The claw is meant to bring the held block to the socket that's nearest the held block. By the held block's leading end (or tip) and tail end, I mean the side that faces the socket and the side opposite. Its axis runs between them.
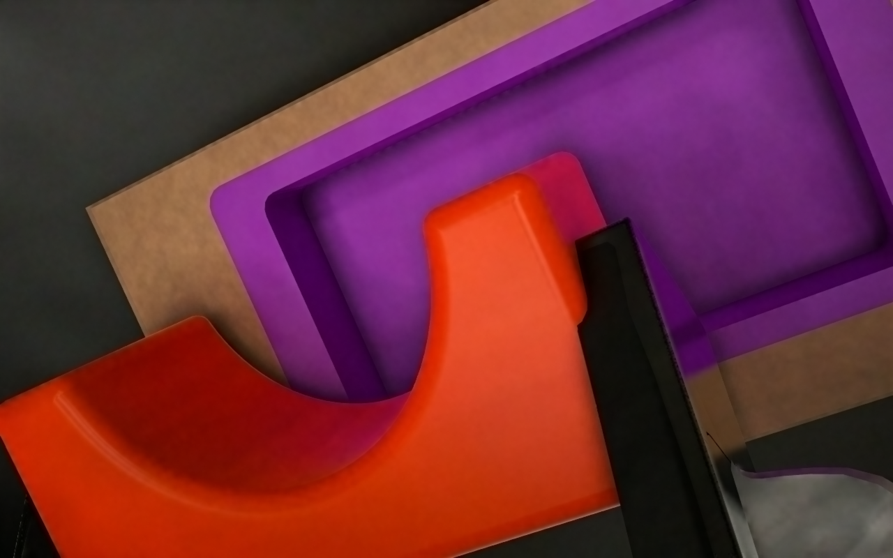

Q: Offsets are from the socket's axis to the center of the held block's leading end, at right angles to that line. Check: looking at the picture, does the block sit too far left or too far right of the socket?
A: Too far left
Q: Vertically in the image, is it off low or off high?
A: Low
